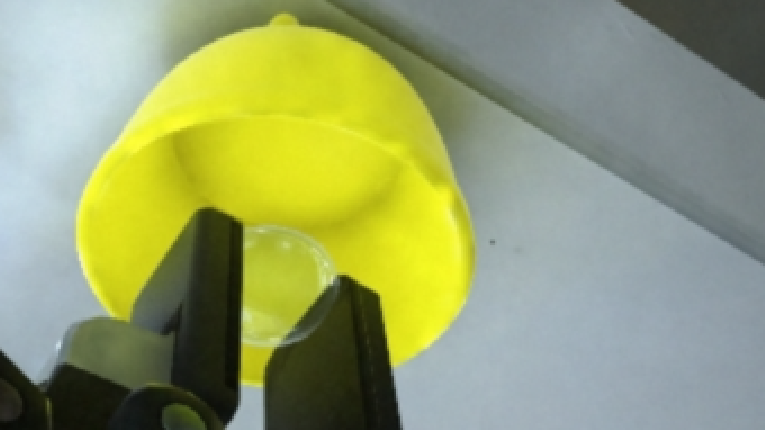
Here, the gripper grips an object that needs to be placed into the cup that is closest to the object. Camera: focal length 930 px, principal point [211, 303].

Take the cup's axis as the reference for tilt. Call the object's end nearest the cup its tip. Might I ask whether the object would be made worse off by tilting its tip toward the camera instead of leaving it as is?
No
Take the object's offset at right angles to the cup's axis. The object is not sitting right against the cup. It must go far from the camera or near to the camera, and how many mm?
Far from the camera, by 3.5 mm.
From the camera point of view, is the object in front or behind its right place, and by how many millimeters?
In front, 3.5 mm
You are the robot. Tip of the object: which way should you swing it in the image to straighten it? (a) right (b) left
a
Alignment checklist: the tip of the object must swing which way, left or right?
right
